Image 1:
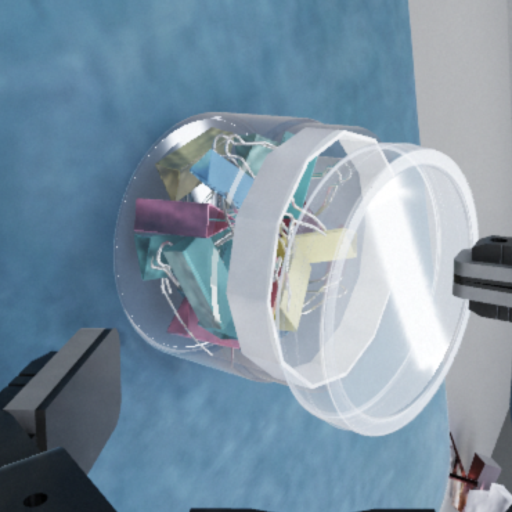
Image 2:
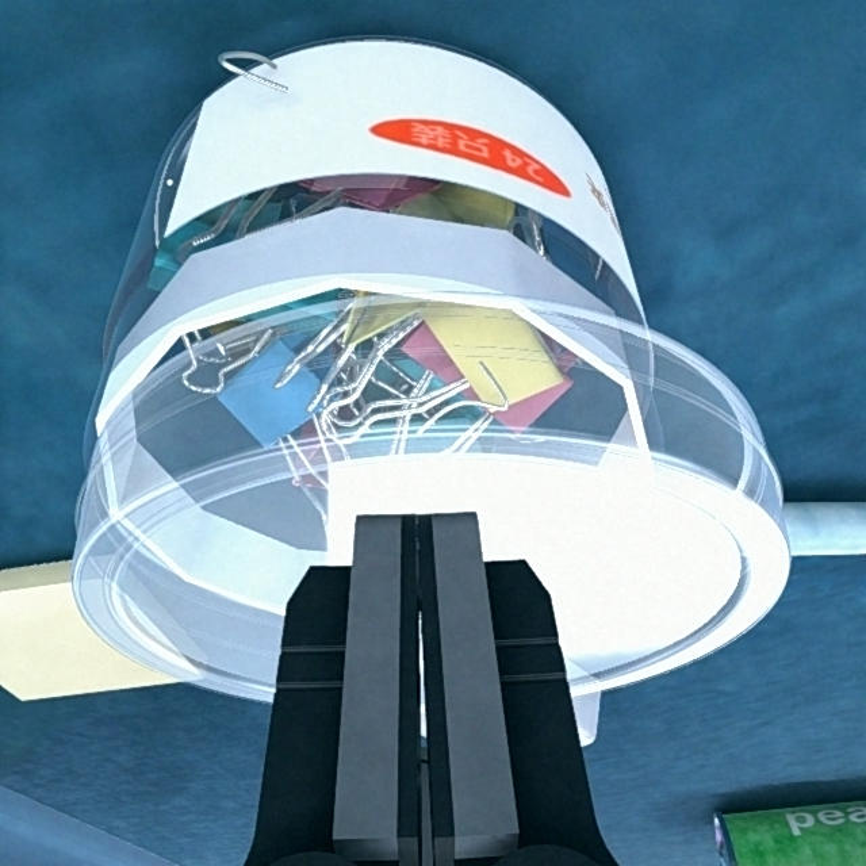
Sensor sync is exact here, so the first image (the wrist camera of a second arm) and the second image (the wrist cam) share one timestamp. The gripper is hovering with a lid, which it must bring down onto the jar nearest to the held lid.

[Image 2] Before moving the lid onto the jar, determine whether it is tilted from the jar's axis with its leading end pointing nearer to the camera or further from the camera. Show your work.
If it were straight, the lid would be seen about 54° from end-on
It's seen about 62° from end-on
Its back end leans 62 - 54 = 8° further from the camera, so its leading end points nearer to the camera
=> Nearer
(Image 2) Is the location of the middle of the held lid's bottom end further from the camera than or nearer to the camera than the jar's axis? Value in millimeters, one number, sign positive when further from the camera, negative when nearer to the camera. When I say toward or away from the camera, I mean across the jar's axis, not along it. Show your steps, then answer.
Image 2: leading end at [430, 507], jar at [379, 494]
Image 1: leading end at [370, 280], jar at [345, 258]
Let g be the gap along the axis, d the offset away from image 2's camera, and s the offset to the right in image 2
s ≈ 8.3 mm
In image 2 it looks 1.9 mm out along the axis: 0.8 g + 0.6 d - 0.02 s = 1.9
In image 1 it looks 10.5 mm out along the axis: 0.88 g - 0.46 d + 0.14 s = 10.5
Solving: g = 7.3 mm, d = -6.3 mm
=> -6.3
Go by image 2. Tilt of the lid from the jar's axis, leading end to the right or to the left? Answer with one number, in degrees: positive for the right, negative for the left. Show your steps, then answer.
Leading end at [430, 507]
10 mm back along its center line: [432, 565]
If it were straight, that would be at [431, 561]
The difference has a component of 0.4 px to the right
At about 6.57 px/mm, that's 0.4 / 6.57 = 0.1 mm
Its back end leans asin(0.1 / 10) = 1° that way, so its leading end points to the left
=> -1
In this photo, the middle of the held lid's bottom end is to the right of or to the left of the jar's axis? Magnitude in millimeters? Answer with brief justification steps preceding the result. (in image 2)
Leading end at [430, 507], jar at [379, 494]
Gap along the axis ≈ 7.4 mm
Pushed straight on, it lands at [428, 471]
Its miss has a component of 49.5 px to the right
Scale that way ≈ 5.97 px/mm
Offset = 49.5 / 5.97 = 8.3 mm
=> 8.3 mm right
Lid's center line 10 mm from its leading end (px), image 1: [393, 285]
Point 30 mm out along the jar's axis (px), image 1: [421, 272]
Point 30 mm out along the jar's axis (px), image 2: [377, 658]
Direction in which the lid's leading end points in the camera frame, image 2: [-0.03, -0.83, 0.55]
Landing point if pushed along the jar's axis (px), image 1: [352, 276]
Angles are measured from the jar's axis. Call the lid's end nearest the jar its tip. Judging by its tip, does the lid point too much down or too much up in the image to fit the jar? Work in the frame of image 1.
up
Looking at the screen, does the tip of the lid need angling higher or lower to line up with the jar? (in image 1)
Lower
